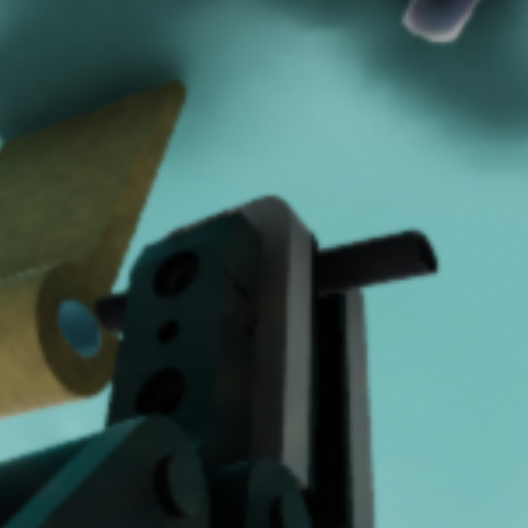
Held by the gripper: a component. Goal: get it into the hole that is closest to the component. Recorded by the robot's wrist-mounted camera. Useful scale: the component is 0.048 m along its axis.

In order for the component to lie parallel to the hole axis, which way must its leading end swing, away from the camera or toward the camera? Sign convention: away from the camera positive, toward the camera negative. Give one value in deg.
-2
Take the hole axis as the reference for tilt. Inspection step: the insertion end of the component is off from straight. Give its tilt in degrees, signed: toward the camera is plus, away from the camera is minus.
-2°
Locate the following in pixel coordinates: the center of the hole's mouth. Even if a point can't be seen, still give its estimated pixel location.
[79, 327]
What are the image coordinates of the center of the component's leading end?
[109, 315]
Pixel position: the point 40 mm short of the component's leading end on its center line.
[365, 263]
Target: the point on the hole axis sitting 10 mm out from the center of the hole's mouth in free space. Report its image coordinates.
[137, 312]
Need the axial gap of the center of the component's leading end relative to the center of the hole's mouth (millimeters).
3.6 mm
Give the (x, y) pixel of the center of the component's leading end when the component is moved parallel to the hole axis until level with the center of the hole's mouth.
[89, 320]
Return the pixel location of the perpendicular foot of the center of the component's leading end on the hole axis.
[99, 322]
